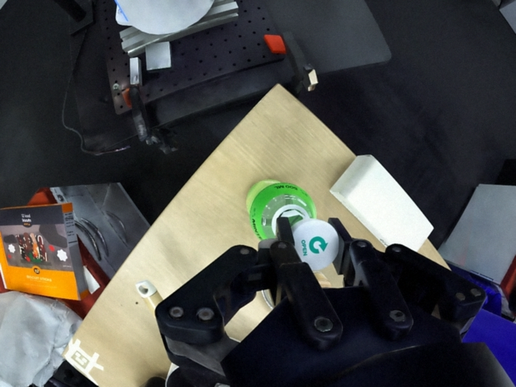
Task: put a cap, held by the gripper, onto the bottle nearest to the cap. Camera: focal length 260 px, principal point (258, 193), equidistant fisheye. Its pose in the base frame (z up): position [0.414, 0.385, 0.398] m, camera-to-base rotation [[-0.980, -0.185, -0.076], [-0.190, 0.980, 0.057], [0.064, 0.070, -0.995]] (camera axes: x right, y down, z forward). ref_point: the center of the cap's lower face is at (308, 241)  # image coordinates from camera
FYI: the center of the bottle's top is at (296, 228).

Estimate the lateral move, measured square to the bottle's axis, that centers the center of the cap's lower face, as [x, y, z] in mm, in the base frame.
[1.8, -1.5, 0.0]

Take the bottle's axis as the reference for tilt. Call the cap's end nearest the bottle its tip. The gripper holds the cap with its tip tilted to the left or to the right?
The tip is tilted to the right.

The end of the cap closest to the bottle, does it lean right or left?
It leans right.

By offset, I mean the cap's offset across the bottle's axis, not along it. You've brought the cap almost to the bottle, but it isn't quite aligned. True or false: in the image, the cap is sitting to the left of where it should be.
False

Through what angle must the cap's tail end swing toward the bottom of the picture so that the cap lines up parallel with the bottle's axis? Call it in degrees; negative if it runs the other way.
9

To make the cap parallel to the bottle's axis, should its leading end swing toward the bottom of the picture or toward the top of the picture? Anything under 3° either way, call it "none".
up

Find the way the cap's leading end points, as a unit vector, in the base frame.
[-0.09, 0.13, -0.99]
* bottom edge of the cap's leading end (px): (308, 264)
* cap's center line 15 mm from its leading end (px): (313, 244)
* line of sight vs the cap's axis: 13°
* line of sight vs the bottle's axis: 17°
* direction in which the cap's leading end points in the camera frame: [0.00, 0.08, 1.00]

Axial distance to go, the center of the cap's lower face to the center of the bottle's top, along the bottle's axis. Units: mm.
Hard to tell from this far: probably 18 to 39 mm. A closer look would settle it.
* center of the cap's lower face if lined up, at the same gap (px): (306, 238)
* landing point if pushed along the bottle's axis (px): (298, 231)
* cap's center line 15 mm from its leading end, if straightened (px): (314, 247)
